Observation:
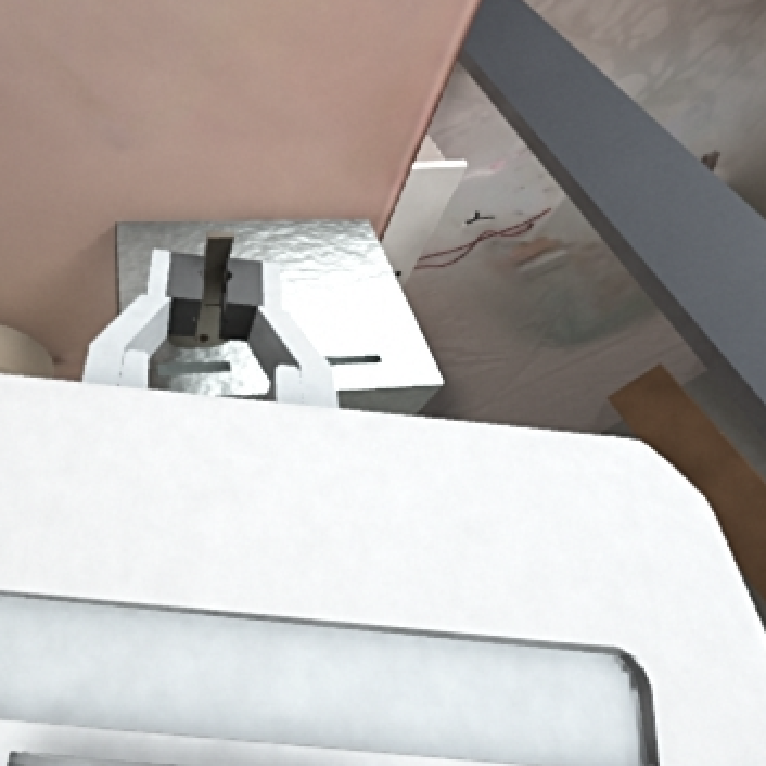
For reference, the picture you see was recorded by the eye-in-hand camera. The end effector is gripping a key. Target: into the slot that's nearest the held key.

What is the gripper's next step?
Shift the key 8.1 mm closer to the camera. Then push it straight in.
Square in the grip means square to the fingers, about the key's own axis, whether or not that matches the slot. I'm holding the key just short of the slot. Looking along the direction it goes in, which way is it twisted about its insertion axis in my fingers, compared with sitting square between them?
Counterclockwise
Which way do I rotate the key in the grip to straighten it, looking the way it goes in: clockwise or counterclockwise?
clockwise
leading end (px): (199, 344)
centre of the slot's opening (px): (194, 368)
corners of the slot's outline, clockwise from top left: (157, 364), (230, 360), (232, 371), (158, 375)
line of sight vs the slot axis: 31°
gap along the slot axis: 1.9 mm
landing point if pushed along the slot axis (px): (198, 347)
